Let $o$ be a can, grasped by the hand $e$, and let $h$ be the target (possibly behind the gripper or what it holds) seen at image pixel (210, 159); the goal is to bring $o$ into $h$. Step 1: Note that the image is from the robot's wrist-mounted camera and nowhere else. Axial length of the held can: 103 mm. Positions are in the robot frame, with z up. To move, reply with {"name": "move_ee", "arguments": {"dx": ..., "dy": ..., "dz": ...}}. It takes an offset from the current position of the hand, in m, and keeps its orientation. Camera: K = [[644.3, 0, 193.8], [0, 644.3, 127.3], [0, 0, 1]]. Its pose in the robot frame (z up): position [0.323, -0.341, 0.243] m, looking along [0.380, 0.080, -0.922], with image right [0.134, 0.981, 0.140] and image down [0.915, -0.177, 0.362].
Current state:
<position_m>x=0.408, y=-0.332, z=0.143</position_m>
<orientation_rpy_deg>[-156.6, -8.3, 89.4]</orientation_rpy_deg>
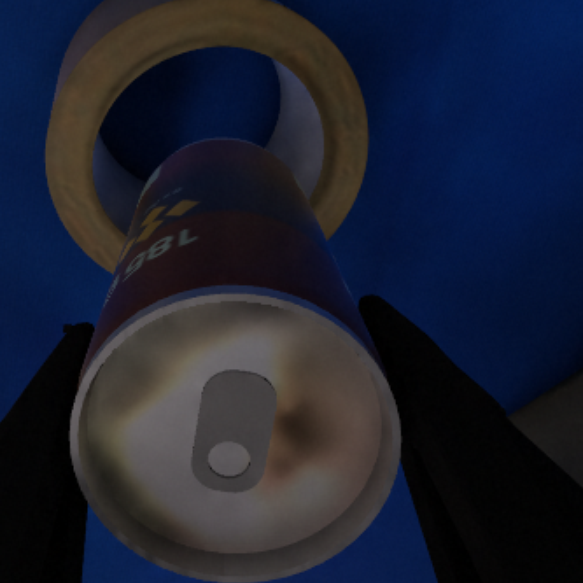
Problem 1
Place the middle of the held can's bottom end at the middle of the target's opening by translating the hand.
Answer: {"name": "move_ee", "arguments": {"dx": -0.012, "dy": 0.000, "dz": -0.016}}
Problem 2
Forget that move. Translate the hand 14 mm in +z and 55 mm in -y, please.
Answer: {"name": "move_ee", "arguments": {"dx": 0.000, "dy": -0.055, "dz": 0.014}}
